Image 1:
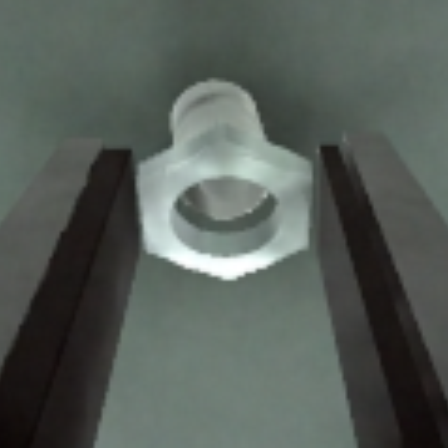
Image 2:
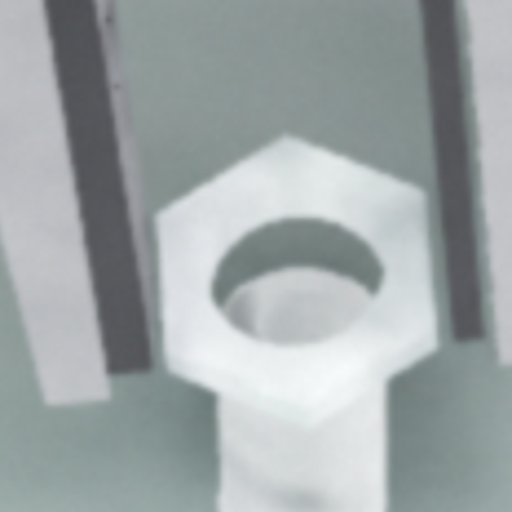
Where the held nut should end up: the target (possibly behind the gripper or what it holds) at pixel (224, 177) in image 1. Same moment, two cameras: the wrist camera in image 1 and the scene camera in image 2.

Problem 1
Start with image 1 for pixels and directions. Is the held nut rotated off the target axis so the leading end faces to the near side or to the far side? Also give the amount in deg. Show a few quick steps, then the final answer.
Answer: If it were straight, the held nut would be seen about 27° from end-on
It's seen about 42° from end-on
Its tail end leans 42 - 27 = 15° to the far side, so its leading end points to the near side
Answer: 15° to the near side

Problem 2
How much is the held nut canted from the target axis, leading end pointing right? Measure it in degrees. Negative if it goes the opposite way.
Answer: 6

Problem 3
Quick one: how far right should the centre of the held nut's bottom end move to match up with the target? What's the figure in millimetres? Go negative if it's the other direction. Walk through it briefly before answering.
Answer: Leading end at (225, 195), target at (224, 177)
Gap along the axis ≈ 3.2 mm
Pushed straight on, it lands at (223, 182)
Its miss has a component of 1.7 px left
Scale that way ≈ 9.22 px/mm
Offset = 1.7 / 9.22 = 0.2 mm
Answer: 0.2

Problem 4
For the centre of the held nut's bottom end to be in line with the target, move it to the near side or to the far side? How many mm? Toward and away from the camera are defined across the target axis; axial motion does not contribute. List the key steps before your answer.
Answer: Image 1: leading end at (225, 195), target at (224, 177)
Image 2: leading end at (298, 294), target at (300, 322)
Let g be the gap along the axis, d the offset away from image 1's camera, and s the offset to the right in image 1
s ≈ -0.2 mm
In image 1 it looks 1.9 mm out along the axis: 0.43 g + 0.9 d = 1.9
In image 2 it looks 1.8 mm out along the axis: 0.7 g - 0.71 d + 0.12 s = 1.8
Solving: g = 3.2 mm, d = 0.6 mm
Answer: 0.6 mm to the near side
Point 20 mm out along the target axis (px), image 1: (241, 275)
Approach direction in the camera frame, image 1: [-0.11, -0.41, 0.91]
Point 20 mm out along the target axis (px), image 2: (297, 93)
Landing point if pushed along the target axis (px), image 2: (299, 329)

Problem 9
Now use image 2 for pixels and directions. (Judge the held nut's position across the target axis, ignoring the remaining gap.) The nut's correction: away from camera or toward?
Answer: Away from the camera.

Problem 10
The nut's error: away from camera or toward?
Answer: Toward the camera.
